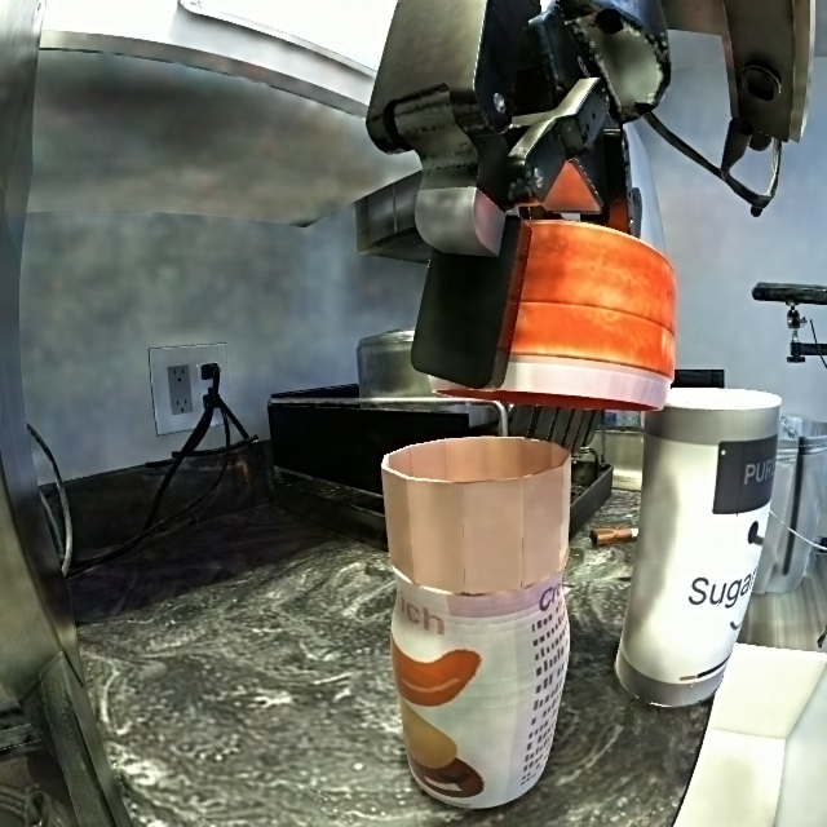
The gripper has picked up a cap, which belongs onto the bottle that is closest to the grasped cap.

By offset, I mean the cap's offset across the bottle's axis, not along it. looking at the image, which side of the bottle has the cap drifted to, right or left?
right

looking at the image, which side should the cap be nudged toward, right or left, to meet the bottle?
left

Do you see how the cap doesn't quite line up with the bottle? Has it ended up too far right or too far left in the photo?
It's ended up too far right.

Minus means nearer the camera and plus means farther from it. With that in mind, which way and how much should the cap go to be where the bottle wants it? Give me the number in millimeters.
+19.3 mm

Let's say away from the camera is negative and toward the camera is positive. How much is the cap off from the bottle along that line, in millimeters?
+19.3 mm

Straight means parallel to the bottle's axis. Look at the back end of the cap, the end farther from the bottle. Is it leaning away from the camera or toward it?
Away

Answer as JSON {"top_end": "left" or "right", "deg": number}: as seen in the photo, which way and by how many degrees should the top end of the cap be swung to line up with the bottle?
{"top_end": "left", "deg": 6.9}

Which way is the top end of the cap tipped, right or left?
It's tipped right.

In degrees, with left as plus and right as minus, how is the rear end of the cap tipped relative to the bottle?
-6.9°
